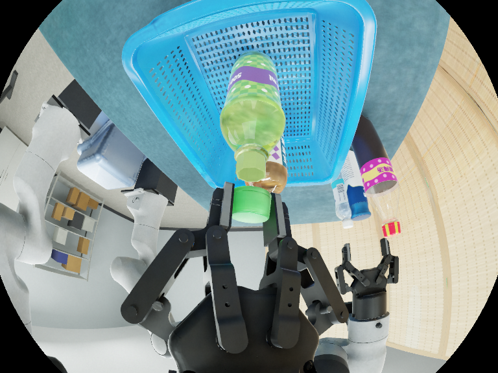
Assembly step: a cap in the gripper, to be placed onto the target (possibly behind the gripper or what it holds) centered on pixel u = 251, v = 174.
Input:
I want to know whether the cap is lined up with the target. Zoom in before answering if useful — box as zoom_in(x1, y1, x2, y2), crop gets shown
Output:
zoom_in(200, 140, 300, 240)
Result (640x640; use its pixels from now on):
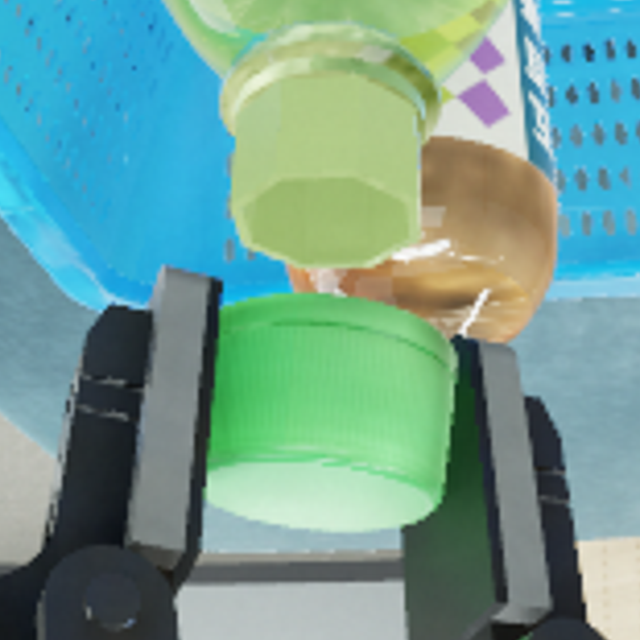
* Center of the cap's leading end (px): (326, 350)
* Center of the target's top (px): (327, 223)
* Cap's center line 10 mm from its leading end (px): (318, 429)
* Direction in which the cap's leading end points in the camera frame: [0.10, -0.89, 0.45]
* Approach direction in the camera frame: [0.04, -0.88, 0.46]
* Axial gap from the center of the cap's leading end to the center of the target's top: 0.0186 m
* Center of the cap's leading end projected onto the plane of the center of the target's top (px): (331, 216)
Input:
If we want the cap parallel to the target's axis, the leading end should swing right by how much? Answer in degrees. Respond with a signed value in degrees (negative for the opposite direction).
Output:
-3
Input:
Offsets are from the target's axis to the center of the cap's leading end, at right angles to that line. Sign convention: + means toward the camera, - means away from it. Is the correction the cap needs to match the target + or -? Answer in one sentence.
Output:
The correction is -.
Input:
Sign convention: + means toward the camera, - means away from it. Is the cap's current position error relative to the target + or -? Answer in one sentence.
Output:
The error is +.
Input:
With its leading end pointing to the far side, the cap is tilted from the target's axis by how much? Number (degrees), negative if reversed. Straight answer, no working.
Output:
-1
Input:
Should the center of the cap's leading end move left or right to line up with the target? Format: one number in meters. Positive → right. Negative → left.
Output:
-0.0005
